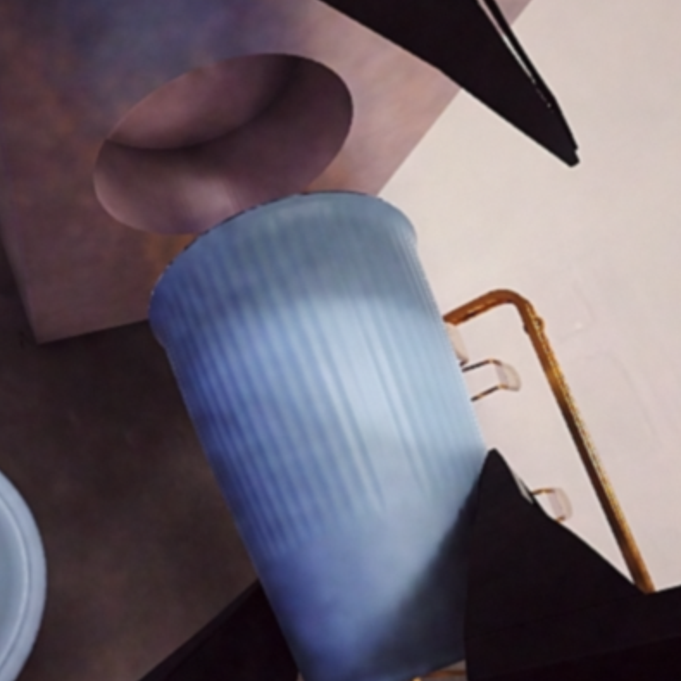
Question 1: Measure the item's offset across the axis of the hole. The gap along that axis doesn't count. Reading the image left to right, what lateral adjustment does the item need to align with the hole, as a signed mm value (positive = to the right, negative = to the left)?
-0.9 mm
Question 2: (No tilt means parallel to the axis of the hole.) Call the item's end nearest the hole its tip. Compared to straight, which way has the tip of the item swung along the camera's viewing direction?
Away from the camera
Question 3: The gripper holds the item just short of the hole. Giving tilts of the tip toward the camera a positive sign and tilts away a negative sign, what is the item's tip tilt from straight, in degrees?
-14°
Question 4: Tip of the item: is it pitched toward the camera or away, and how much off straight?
Away, 14°
